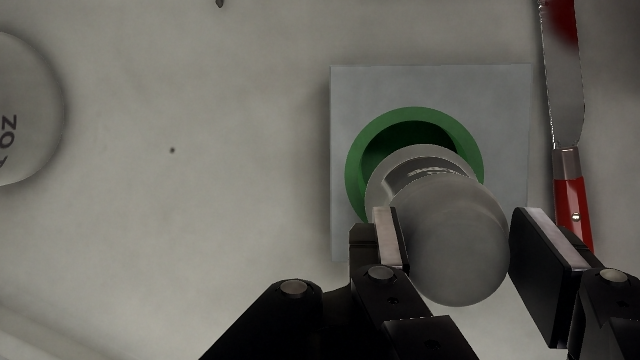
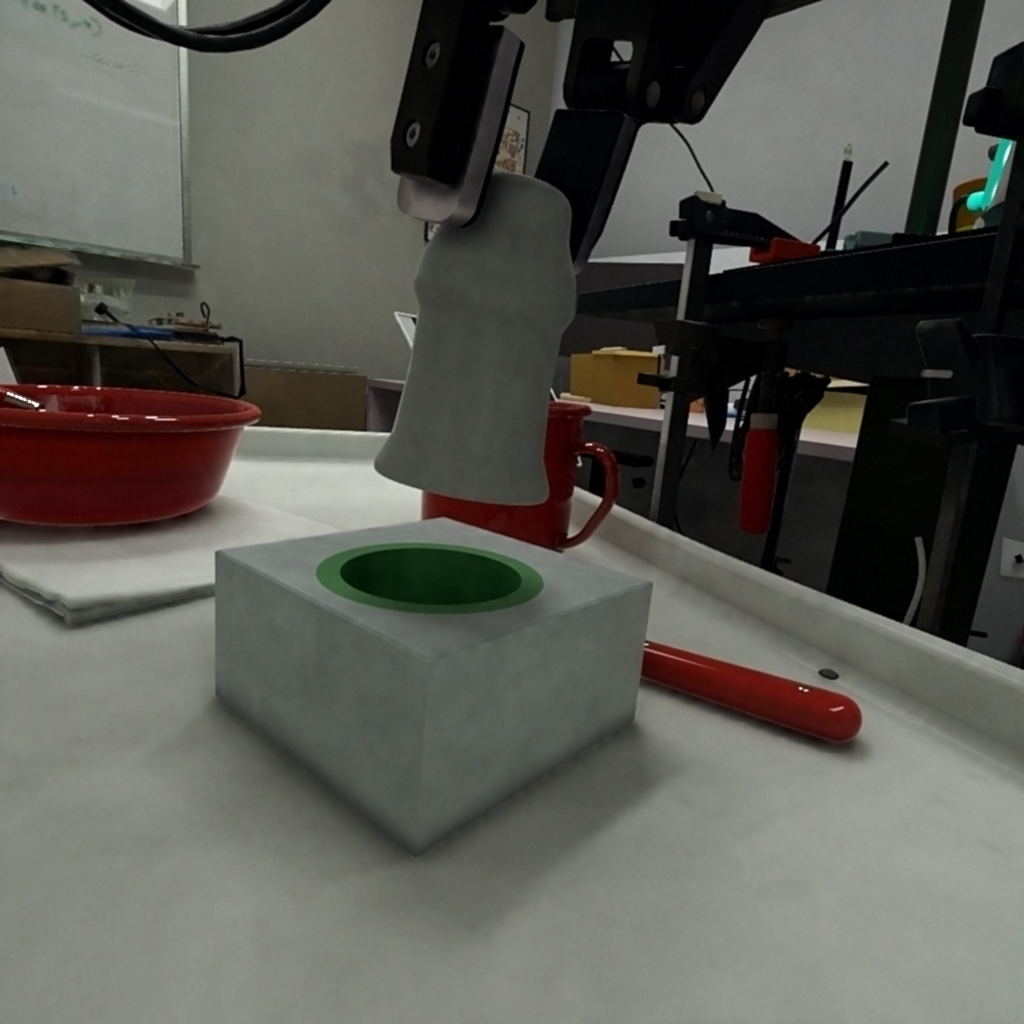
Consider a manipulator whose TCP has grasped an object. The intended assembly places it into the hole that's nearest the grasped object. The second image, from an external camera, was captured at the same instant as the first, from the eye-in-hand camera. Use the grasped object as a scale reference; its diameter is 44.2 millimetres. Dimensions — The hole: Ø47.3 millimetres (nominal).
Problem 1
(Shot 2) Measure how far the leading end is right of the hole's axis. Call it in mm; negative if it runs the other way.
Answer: 6
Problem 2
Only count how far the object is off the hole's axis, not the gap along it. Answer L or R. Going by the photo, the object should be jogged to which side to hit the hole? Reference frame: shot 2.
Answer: L
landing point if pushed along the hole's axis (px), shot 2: [454, 577]
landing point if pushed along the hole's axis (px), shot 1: [418, 190]
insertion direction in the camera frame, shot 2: [-0.09, 0.97, 0.21]
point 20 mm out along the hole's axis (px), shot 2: [437, 498]
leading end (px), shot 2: [461, 483]
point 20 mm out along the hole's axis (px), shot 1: [415, 182]
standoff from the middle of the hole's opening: 25 mm
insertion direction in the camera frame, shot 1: [0.11, -0.14, 0.98]
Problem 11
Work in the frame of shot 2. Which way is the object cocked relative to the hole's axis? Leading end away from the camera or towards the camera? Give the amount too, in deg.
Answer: towards, 1°
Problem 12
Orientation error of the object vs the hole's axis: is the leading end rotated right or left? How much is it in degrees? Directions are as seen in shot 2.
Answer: left, 6°
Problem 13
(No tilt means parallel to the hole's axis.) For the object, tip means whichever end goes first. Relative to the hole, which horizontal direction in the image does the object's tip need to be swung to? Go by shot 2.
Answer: Right
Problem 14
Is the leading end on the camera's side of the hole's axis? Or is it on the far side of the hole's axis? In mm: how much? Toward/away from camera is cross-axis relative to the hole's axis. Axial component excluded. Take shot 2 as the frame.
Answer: camera's side, 3 mm
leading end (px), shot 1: [421, 200]
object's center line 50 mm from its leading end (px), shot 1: [445, 239]
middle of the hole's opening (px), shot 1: [413, 176]
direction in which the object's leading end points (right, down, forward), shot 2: [-0.19, 0.96, 0.19]
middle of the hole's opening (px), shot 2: [432, 572]
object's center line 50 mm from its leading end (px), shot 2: [498, 279]
